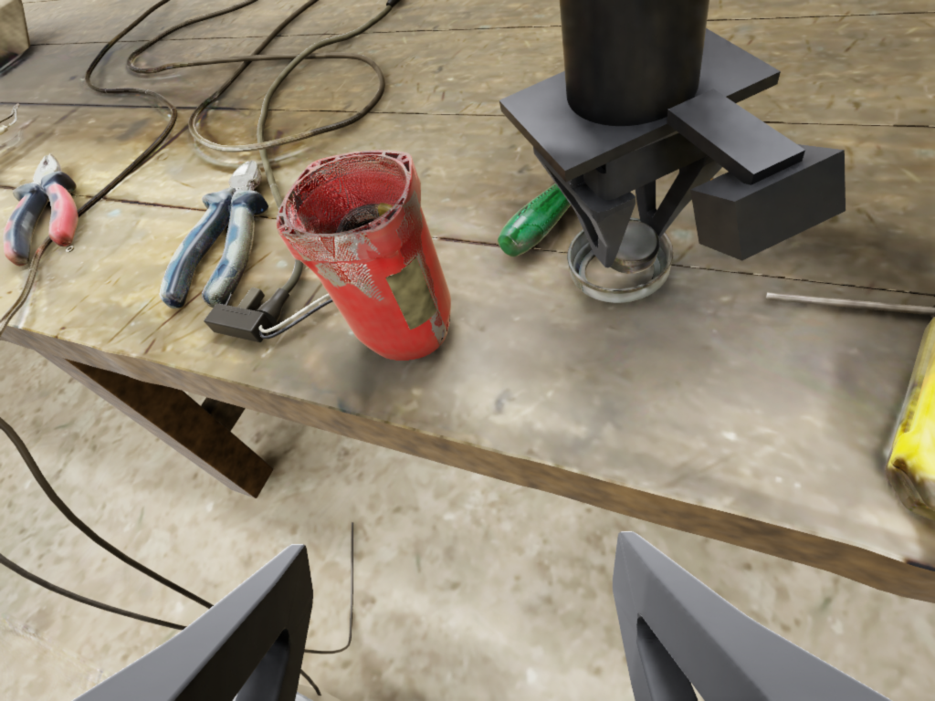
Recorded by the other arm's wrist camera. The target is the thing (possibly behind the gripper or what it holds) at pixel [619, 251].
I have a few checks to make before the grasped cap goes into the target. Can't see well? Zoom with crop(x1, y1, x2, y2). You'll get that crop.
crop(500, 190, 700, 390)
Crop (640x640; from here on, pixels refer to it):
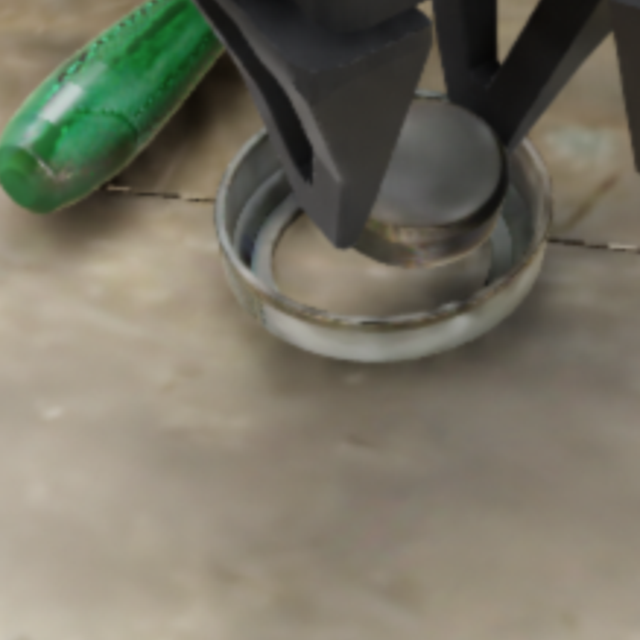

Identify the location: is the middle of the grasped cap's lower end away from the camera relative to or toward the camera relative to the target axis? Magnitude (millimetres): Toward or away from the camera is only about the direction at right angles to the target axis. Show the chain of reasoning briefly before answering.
Bottom at x=412, y=198, target at x=380, y=198
Gap along the axis ≈ 7.1 mm
Pushed straight in, it lands at x=411, y=225
Its miss has a component of 27.9 px toward the camera
Scale that way ≈ 3.81 px/mm
Offset = 27.9 / 3.81 = 7.3 mm
Final answer: Toward, 7.3 mm

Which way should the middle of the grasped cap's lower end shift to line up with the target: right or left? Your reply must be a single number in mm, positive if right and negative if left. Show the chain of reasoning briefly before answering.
Bottom at x=412, y=198, target at x=380, y=198
Gap along the axis ≈ 7.1 mm
Pushed straight in, it lands at x=411, y=225
Its miss has a component of 32.2 px right
Scale that way ≈ 5.47 px/mm
Offset = 32.2 / 5.47 = 5.9 mm
Final answer: -5.9

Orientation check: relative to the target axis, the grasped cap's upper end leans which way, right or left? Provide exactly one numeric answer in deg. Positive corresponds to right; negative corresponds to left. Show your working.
Bottom at x=412, y=198
10 mm back along its center line: x=418, y=165
If it were straight, that would be at x=413, y=158
The difference has a component of 5.2 px right
At about 5.77 px/mm, that's 5.2 / 5.77 = 0.9 mm
Its upper end leans asin(0.9 / 10) = 5° that way, so its bottom points left
Final answer: 5

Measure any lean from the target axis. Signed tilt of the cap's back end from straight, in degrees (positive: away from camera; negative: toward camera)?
-9°

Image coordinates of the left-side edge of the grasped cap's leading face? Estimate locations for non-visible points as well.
x=325, y=196

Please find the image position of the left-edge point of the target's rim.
x=223, y=203

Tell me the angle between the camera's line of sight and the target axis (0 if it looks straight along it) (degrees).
45°

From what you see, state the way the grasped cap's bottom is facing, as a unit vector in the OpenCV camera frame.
[0.14, 0.44, 0.89]

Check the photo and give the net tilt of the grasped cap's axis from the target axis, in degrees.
10°
